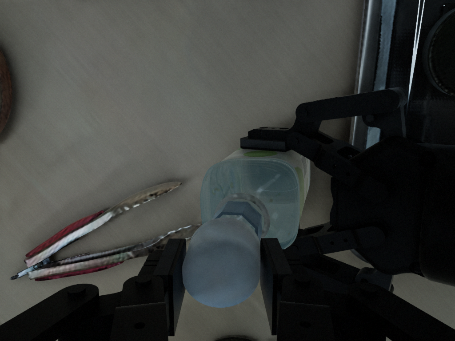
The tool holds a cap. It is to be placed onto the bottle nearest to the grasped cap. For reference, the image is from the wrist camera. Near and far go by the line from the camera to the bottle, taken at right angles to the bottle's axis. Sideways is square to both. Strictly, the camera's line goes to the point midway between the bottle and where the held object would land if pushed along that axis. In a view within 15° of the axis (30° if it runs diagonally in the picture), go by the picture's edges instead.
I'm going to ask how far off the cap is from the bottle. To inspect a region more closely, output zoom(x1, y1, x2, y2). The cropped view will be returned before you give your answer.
zoom(160, 180, 290, 310)
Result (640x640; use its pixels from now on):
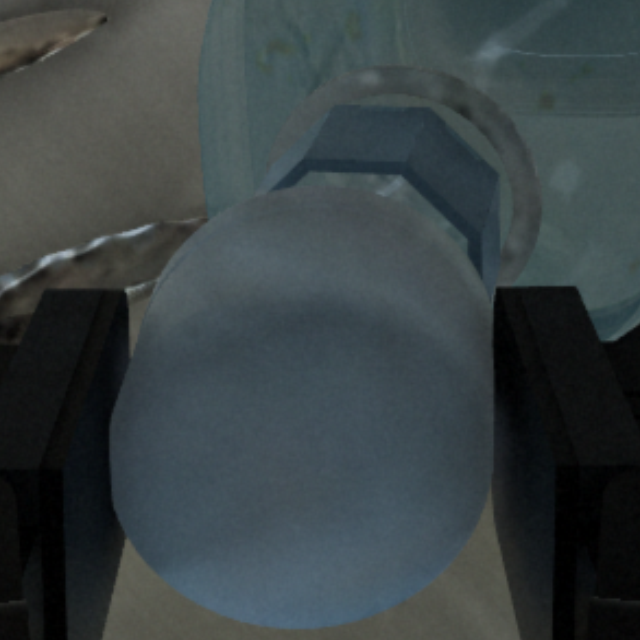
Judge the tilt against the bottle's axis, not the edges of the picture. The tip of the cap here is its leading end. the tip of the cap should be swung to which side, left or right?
right
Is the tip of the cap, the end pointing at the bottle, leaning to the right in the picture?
No
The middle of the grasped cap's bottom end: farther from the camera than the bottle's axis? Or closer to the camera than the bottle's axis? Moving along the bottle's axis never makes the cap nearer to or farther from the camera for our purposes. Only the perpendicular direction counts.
closer
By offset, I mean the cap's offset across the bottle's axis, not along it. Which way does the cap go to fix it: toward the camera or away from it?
Away from the camera, 3.1 mm.
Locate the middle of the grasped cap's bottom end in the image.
[319, 344]
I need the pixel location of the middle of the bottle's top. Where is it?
[359, 277]
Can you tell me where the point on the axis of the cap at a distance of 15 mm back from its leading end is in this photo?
[320, 436]
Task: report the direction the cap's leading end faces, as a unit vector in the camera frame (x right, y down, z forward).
[-0.01, -0.30, 0.96]
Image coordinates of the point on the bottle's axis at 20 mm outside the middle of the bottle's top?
[320, 368]
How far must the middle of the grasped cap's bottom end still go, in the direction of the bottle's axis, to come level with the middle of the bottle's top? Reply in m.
0.0218 m
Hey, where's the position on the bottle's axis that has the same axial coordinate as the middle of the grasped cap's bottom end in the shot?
[317, 377]
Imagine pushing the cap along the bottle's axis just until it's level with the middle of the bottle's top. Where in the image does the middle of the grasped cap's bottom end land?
[361, 247]
